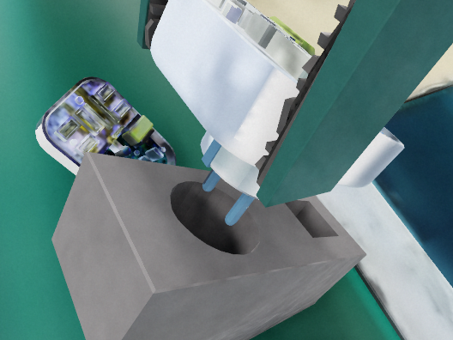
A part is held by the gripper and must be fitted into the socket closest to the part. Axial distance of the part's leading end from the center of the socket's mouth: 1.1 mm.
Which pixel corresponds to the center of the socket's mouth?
[217, 215]
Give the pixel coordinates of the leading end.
[216, 206]
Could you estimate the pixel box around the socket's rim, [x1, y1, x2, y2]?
[170, 181, 260, 254]
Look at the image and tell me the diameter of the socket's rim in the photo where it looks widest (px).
104 px
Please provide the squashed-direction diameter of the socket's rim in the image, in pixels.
53 px
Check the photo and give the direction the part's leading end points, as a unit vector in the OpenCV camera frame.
[-0.56, 0.68, 0.47]
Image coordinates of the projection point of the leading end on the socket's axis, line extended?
[219, 213]
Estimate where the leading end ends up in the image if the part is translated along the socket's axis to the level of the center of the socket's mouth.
[215, 208]
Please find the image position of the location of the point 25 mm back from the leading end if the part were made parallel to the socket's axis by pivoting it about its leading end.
[250, 156]
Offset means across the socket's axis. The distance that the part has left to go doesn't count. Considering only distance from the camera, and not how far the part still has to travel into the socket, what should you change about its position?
Move it closer to the camera
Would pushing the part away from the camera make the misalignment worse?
Yes
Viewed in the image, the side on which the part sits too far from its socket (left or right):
Left
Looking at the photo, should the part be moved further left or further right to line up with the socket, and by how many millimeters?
Further right, 3 mm
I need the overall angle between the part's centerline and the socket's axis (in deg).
0 degrees
